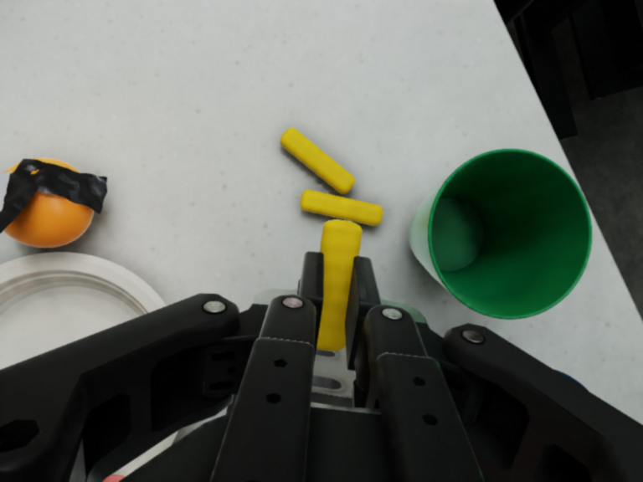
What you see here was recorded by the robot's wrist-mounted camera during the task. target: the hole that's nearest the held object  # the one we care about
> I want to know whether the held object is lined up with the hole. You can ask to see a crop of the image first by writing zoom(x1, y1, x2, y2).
zoom(160, 170, 410, 420)
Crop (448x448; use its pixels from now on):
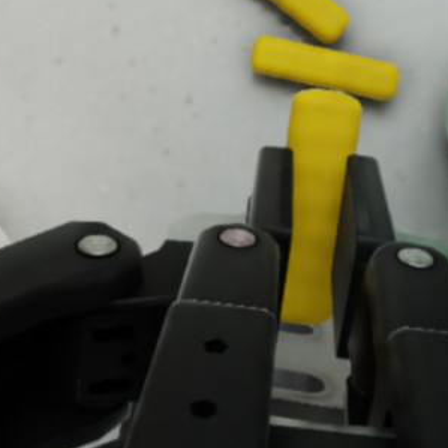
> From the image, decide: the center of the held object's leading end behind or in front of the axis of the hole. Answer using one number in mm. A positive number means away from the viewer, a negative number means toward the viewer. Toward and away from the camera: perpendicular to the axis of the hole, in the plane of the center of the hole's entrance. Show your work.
Leading end at (297, 321), hole at (286, 379)
Gap along the axis ≈ 13.0 mm
Pushed straight in, it lands at (286, 385)
Its miss has a component of 6.4 px toward the viewer
Scale that way ≈ 1.69 px/mm
Offset = 6.4 / 1.69 = 3.8 mm
Answer: -3.8
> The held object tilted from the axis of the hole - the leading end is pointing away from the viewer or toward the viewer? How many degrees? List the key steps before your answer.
If it were straight, the held object would be seen about 76° from end-on
It's seen about 72° from end-on
Its tail end leans 76 - 72 = 4° toward the viewer, so its leading end points away from the viewer
Answer: Away, 4 deg
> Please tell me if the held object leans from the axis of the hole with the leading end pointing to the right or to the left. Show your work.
Leading end at (297, 321)
30 mm back along its center line: (318, 170)
If it were straight, that would be at (323, 170)
The difference has a component of 5.3 px to the left
At about 5.14 px/mm, that's 5.3 / 5.14 = 1.0 mm
Its tail end leans asin(1.0 / 30) = 2° that way, so its leading end points to the right
Answer: Right
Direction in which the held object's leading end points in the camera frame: [-0.13, 0.99, 0.07]
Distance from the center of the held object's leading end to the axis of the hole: 3.8 mm
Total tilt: 4 deg
